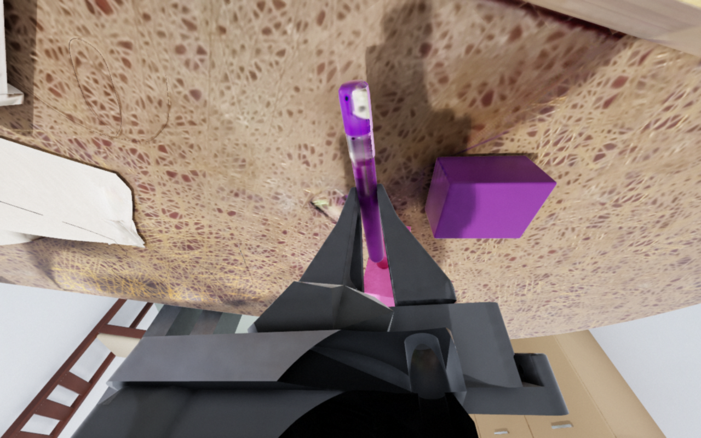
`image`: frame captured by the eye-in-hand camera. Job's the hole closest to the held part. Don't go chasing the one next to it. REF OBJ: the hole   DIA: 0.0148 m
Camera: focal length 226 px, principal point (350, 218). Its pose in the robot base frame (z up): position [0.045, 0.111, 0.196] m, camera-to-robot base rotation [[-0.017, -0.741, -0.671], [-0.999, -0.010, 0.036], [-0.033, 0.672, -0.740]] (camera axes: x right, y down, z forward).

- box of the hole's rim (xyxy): [376, 256, 391, 268]
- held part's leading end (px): (376, 257)
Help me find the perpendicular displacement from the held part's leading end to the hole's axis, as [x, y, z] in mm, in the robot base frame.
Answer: [0.8, -5.4, -16.8]
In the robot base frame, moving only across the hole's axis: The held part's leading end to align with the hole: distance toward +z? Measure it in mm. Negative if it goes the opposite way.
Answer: -16.8
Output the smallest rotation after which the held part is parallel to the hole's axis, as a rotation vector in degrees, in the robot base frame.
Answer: [0, 3, 0]
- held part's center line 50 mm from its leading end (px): (370, 216)
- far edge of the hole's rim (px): (383, 256)
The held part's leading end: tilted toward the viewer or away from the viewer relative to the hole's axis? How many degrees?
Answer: away, 3 degrees
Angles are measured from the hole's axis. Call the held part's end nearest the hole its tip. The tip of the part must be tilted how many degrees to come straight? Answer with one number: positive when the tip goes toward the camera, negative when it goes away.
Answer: +3°
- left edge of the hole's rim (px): (376, 263)
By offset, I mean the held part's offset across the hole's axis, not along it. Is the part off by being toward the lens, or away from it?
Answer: Toward the lens, 16.6 mm.
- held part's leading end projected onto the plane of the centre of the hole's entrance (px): (379, 277)
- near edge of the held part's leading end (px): (377, 263)
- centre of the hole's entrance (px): (383, 262)
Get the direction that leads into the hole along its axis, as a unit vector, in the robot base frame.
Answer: [-0.99, -0.14, 0.00]
